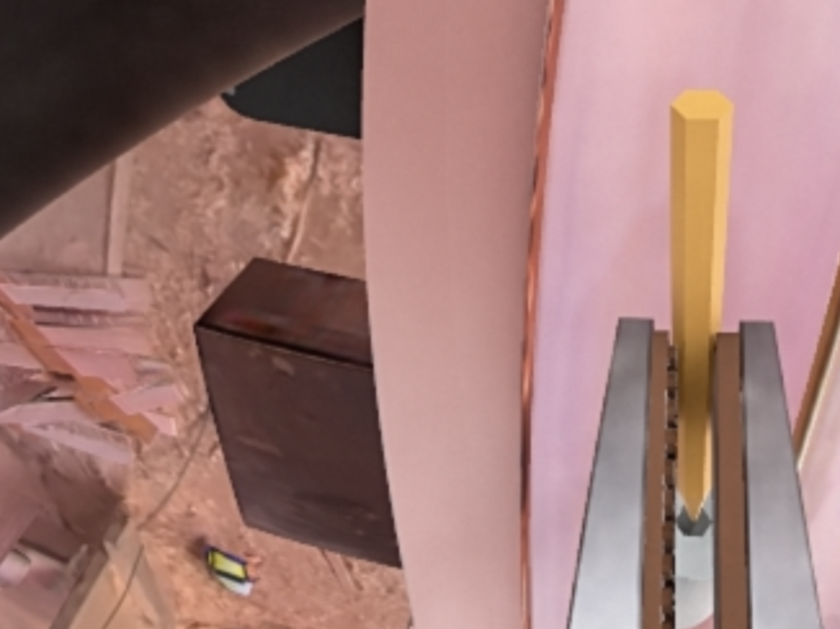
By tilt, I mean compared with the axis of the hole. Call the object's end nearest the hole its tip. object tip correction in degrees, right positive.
-9
